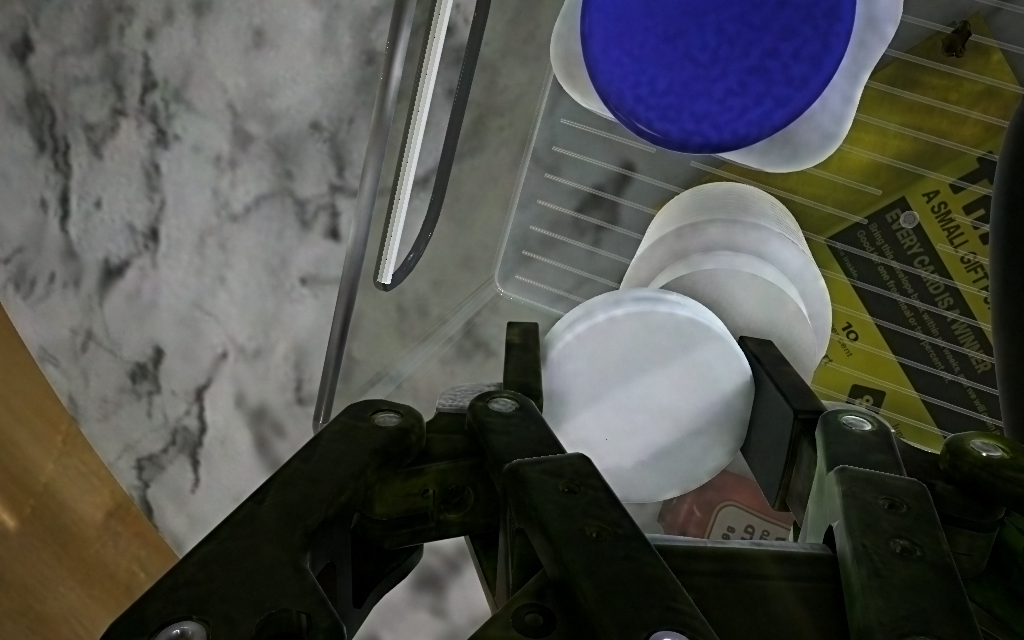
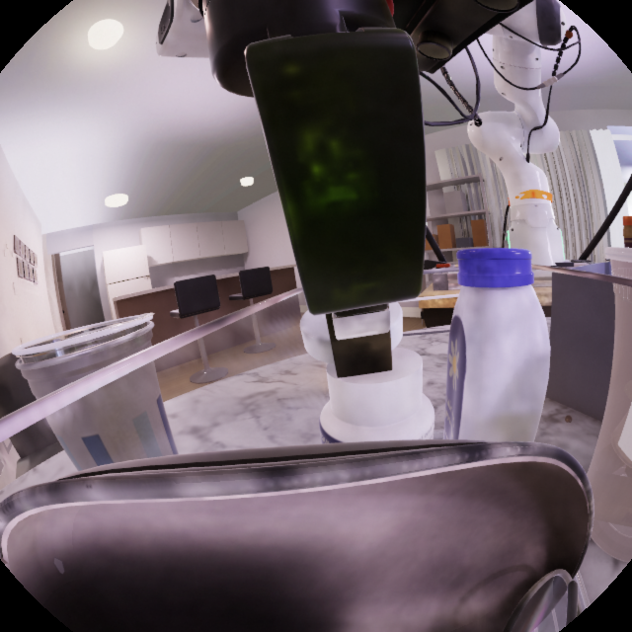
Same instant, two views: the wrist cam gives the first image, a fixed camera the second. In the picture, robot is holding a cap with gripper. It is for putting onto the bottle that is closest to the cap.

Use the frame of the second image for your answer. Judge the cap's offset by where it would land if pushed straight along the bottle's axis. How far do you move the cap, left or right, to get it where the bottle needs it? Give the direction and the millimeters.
8.2 mm right
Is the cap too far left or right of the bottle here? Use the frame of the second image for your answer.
left
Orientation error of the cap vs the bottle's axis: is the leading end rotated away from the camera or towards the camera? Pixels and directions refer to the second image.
Away
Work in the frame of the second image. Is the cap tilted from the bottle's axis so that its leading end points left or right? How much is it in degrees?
Right, 1.3 degrees
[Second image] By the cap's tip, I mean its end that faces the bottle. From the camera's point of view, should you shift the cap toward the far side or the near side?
The near side
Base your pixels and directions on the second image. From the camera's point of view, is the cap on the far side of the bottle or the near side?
The far side
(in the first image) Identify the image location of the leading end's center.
[634, 386]
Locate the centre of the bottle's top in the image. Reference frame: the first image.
[718, 356]
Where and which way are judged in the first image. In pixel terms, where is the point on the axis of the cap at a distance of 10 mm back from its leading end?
[641, 408]
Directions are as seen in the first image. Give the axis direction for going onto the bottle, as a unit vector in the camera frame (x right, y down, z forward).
[0.26, -0.31, 0.91]
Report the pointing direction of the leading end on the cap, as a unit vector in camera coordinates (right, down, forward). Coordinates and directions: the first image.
[0.00, -0.39, 0.92]
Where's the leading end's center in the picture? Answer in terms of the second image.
[353, 334]
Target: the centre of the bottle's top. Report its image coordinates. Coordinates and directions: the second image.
[374, 362]
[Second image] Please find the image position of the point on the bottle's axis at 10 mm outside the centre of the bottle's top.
[372, 339]
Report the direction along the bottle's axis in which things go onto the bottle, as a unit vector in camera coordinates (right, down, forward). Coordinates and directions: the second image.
[0.14, 0.97, 0.19]
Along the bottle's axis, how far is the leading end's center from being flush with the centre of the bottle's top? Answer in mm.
8.4 mm
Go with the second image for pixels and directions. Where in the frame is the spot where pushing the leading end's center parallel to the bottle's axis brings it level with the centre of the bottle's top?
[354, 351]
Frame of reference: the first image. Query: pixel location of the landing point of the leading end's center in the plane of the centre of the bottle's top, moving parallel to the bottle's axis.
[638, 371]
